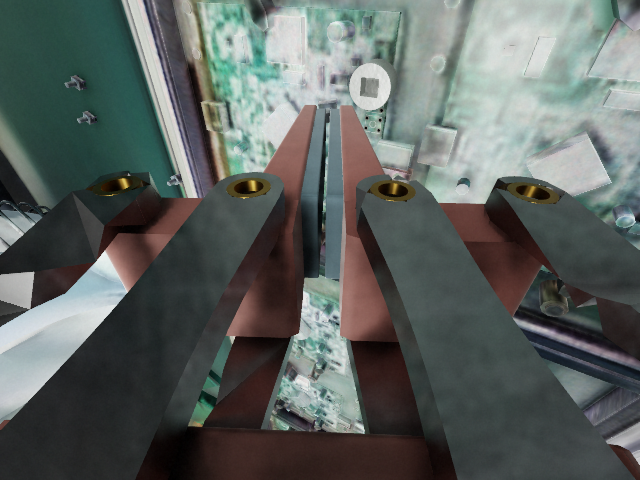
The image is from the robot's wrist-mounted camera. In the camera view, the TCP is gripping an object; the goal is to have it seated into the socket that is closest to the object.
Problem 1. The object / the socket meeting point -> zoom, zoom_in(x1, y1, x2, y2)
zoom_in(270, 10, 400, 140)
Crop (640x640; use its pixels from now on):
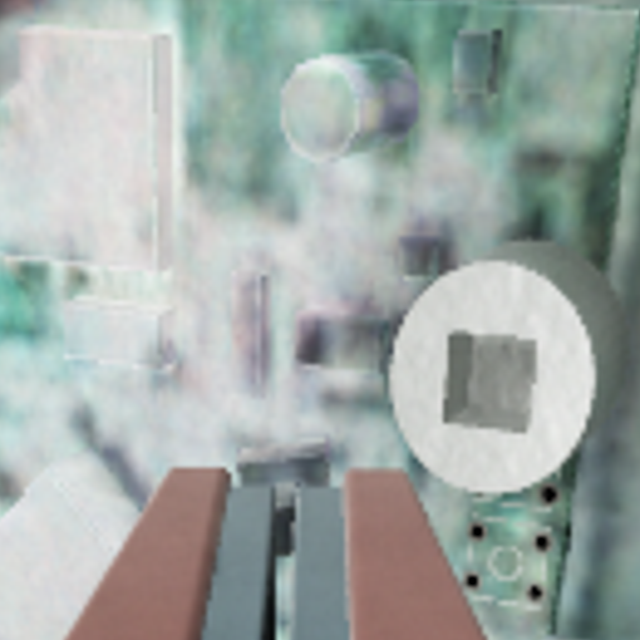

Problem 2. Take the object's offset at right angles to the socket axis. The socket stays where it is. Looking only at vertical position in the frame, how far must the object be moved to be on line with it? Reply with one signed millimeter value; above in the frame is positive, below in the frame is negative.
+2 mm

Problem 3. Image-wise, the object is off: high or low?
Low

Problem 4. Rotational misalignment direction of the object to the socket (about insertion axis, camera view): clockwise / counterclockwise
counterclockwise

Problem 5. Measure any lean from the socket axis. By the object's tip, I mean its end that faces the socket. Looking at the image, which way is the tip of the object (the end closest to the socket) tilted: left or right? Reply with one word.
left

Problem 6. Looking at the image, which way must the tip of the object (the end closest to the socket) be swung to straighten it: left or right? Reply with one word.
right

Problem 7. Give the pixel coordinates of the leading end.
(288, 481)

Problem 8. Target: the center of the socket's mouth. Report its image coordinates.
(489, 382)

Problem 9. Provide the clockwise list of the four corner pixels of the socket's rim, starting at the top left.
(449, 330), (539, 339), (528, 434), (441, 423)

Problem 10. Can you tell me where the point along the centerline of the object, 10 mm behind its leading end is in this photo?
(285, 529)

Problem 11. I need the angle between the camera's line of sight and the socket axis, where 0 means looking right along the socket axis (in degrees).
22 deg

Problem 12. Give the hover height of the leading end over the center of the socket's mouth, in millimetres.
25 mm

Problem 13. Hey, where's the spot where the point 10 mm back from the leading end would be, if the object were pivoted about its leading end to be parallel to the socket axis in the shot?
(225, 523)

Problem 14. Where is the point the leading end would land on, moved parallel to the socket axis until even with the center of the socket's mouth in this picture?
(415, 397)
